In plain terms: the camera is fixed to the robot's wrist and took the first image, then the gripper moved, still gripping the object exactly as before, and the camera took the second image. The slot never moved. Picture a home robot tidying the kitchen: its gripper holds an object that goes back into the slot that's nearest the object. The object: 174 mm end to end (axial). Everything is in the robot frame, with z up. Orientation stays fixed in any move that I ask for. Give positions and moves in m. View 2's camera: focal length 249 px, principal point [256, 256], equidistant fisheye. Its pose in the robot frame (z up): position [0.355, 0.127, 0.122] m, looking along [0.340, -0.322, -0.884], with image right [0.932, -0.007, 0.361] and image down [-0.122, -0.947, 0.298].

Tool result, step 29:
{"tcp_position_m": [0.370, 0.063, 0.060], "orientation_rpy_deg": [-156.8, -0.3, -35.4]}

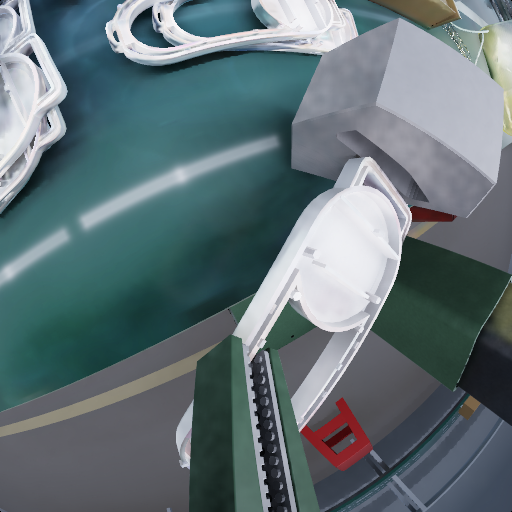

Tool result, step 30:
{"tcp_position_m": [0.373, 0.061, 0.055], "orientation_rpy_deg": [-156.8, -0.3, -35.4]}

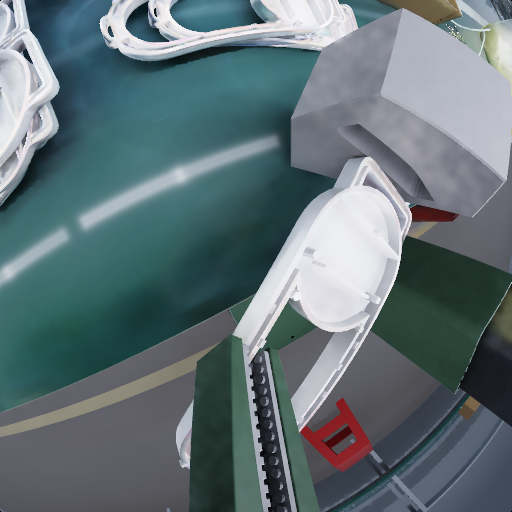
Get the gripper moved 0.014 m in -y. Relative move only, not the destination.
[0.000, -0.014, 0.000]
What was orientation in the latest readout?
[-156.8, -0.3, -35.4]
